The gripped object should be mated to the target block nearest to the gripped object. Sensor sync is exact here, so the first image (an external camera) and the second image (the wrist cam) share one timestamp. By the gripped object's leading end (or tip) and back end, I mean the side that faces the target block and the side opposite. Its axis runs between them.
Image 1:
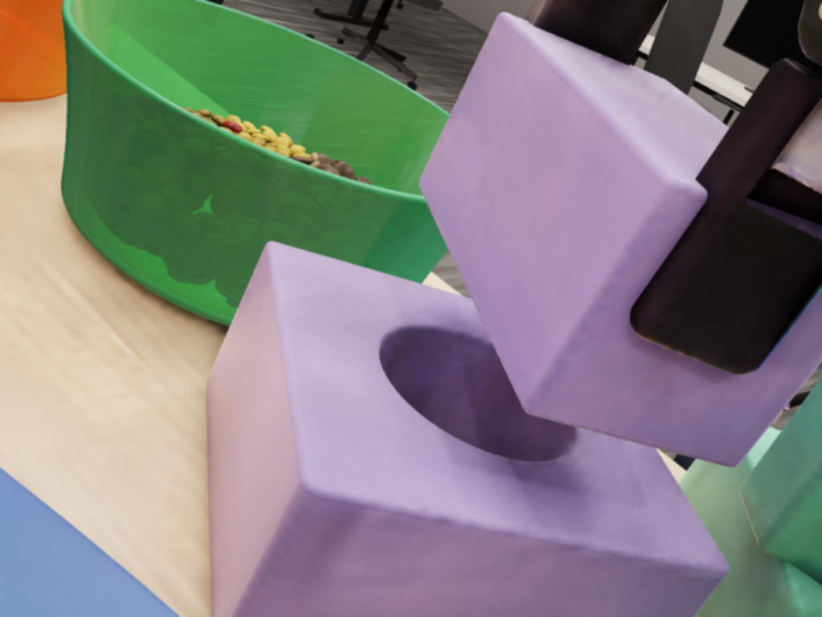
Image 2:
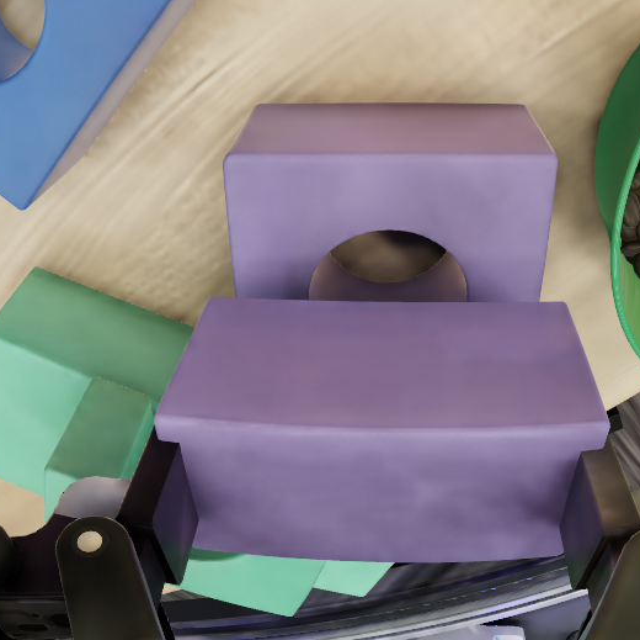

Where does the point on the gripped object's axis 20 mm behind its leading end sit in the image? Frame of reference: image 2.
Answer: [383, 434]
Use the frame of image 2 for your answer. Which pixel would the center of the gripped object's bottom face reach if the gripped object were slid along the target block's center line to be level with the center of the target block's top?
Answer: [385, 319]
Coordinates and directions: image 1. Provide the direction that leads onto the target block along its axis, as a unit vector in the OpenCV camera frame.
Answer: [-0.40, 0.82, 0.41]
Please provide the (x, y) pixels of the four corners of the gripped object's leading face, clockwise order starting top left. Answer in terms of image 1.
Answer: [414, 183], [574, 238], [742, 473], [523, 418]
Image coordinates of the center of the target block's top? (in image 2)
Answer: [388, 301]
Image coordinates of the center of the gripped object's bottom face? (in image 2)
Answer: [385, 370]
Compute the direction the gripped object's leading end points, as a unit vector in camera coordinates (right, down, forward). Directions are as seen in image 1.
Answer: [-0.41, 0.81, 0.42]
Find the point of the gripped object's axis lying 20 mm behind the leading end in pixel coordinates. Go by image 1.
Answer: [610, 210]
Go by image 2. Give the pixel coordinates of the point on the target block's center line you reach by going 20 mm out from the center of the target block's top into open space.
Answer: [388, 352]
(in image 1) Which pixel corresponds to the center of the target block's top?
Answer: [478, 387]
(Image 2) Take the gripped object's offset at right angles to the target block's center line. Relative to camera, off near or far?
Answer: Far
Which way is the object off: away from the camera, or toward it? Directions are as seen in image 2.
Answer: away
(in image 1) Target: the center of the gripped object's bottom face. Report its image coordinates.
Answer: [554, 307]
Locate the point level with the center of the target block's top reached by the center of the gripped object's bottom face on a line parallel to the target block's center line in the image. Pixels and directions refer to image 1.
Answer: [504, 395]
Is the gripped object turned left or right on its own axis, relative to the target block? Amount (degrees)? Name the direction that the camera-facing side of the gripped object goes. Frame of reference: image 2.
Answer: 0°
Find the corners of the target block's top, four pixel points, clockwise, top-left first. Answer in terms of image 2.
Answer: [218, 152], [562, 155], [521, 412], [247, 409]
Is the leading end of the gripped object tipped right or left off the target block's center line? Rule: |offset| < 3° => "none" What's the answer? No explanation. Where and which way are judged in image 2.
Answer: none
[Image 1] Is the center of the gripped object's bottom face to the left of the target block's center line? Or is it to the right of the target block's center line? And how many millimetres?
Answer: 5.0 mm right
